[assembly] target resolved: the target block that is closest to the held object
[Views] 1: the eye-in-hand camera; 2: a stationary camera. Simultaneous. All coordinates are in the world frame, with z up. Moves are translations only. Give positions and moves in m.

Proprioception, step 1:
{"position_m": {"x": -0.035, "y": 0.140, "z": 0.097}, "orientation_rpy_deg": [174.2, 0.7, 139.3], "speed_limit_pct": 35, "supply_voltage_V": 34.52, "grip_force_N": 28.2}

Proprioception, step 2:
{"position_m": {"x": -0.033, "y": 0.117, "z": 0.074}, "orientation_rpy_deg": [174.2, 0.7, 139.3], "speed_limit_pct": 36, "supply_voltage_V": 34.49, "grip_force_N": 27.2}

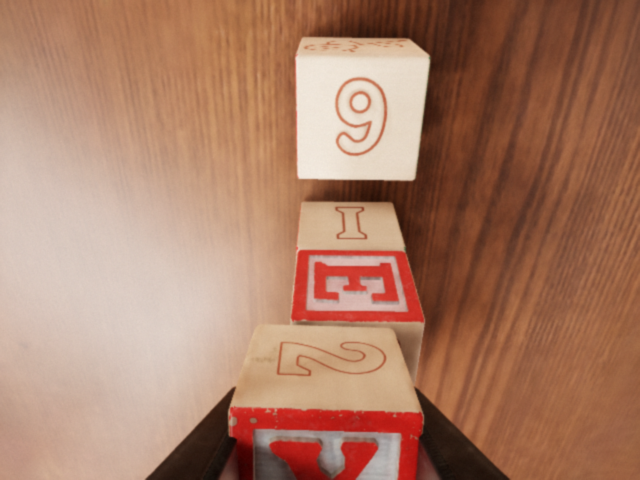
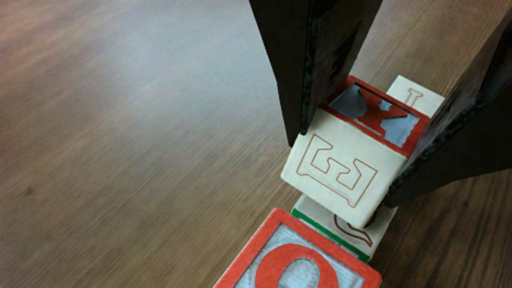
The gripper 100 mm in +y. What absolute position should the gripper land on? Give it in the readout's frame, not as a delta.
{"x": -0.033, "y": 0.217, "z": 0.074}
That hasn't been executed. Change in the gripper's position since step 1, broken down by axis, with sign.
{"x": 0.002, "y": -0.023, "z": -0.023}
